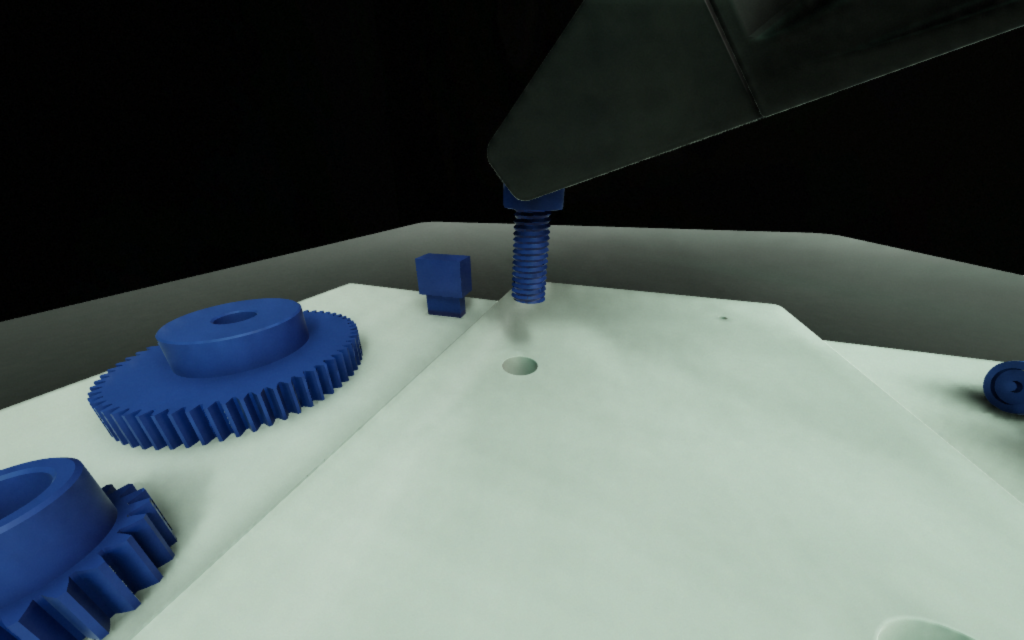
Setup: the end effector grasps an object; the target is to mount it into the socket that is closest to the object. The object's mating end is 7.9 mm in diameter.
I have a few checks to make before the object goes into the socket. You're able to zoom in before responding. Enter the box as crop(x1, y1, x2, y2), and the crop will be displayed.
crop(380, 120, 660, 400)
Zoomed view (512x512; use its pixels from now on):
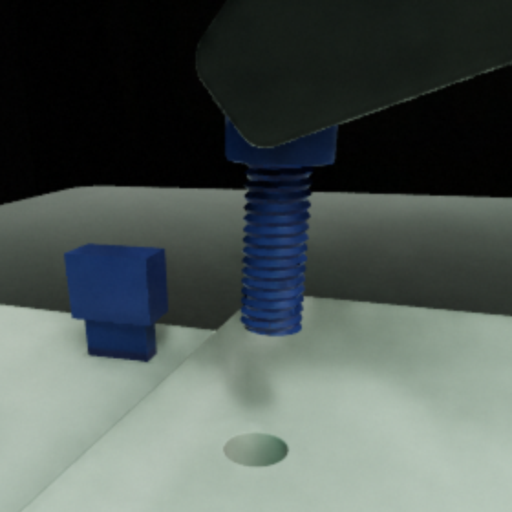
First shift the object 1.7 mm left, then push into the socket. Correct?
Yes. It's already straight, so go ahead.
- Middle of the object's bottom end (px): [270, 325]
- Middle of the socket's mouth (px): [255, 447]
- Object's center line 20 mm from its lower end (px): [279, 160]
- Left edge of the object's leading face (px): [239, 324]
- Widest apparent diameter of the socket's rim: 63 px
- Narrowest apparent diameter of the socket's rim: 34 px
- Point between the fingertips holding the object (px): [231, 122]
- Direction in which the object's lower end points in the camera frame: [-0.03, 0.91, 0.41]
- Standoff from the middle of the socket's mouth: 18.7 mm
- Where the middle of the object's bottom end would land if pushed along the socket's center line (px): [268, 450]
